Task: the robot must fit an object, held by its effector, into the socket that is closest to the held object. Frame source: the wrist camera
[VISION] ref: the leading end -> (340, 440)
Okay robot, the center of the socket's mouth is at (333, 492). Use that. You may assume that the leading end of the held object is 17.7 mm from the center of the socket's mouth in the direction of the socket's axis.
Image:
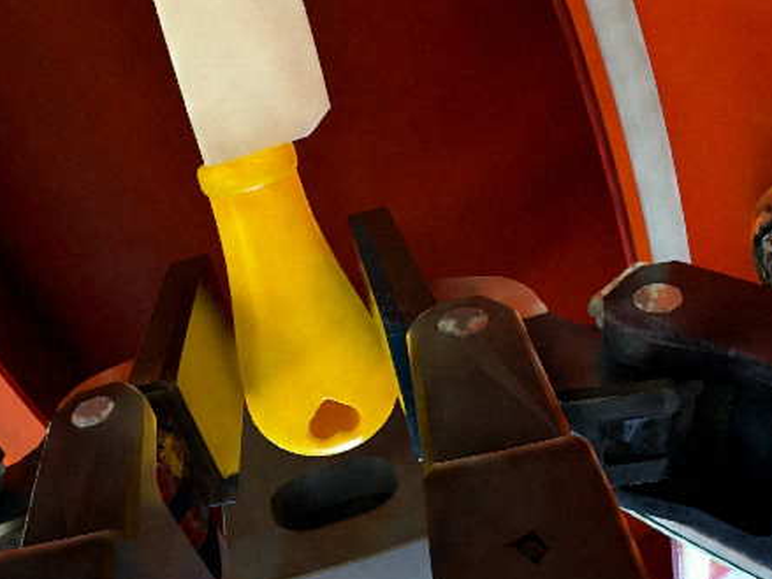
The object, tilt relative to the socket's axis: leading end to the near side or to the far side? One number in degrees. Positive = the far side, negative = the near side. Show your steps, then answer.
Leading end at (340, 440)
50 mm back along its center line: (257, 189)
If it were straight, that would be at (259, 192)
The difference has a component of 3.2 px to the far side
At about 1.91 px/mm, that's 3.2 / 1.91 = 1.7 mm
Its back end leans asin(1.7 / 50) = 2° that way, so its leading end points to the near side
=> -2

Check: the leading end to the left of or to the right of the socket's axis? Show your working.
Leading end at (340, 440), socket at (333, 492)
Gap along the axis ≈ 17.7 mm
Pushed straight in, it lands at (361, 500)
Its miss has a component of 23.5 px right
Scale that way ≈ 4.87 px/mm
Offset = 23.5 / 4.87 = 4.8 mm
=> right

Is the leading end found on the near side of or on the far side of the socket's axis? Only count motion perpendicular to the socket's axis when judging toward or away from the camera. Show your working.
Leading end at (340, 440), socket at (333, 492)
Gap along the axis ≈ 17.7 mm
Pushed straight in, it lands at (361, 500)
Its miss has a component of 16.5 px to the near side
Scale that way ≈ 3.42 px/mm
Offset = 16.5 / 3.42 = 4.8 mm
=> near side
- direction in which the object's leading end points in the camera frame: [0.25, 0.92, 0.30]
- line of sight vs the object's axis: 51°
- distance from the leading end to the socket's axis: 6.8 mm
